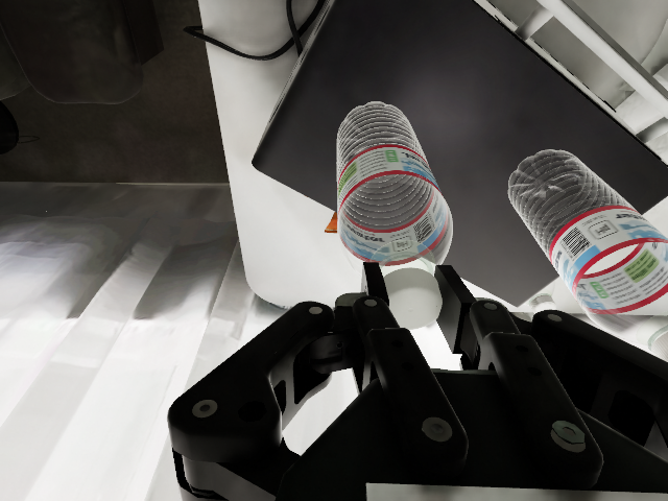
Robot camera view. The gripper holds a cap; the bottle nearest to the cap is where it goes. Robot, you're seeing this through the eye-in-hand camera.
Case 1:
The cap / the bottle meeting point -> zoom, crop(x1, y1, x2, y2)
crop(340, 230, 450, 340)
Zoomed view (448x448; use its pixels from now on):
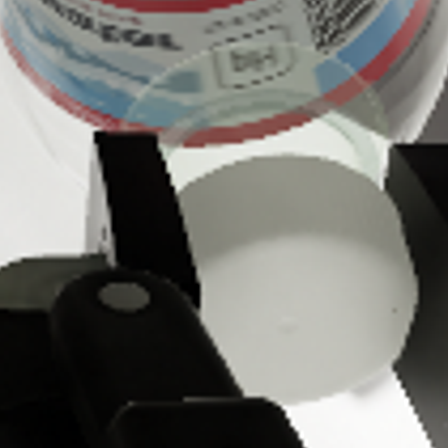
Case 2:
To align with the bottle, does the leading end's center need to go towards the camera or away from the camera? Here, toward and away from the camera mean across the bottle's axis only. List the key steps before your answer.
Leading end at [272, 250], bottle at [259, 191]
Gap along the axis ≈ 13.3 mm
Pushed straight on, it lands at [255, 169]
Its miss has a component of 22.0 px towards the camera
Scale that way ≈ 6.35 px/mm
Offset = 22.0 / 6.35 = 3.5 mm
So: away
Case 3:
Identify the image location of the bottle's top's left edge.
[138, 213]
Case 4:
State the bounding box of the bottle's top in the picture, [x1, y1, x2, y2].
[136, 96, 383, 277]
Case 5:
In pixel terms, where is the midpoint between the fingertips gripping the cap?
[261, 213]
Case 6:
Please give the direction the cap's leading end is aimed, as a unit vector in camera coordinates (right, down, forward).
[0.01, -0.61, 0.79]
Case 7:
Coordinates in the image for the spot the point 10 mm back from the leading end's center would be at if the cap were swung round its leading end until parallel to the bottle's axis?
[285, 318]
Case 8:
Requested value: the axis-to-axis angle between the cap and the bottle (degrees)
0
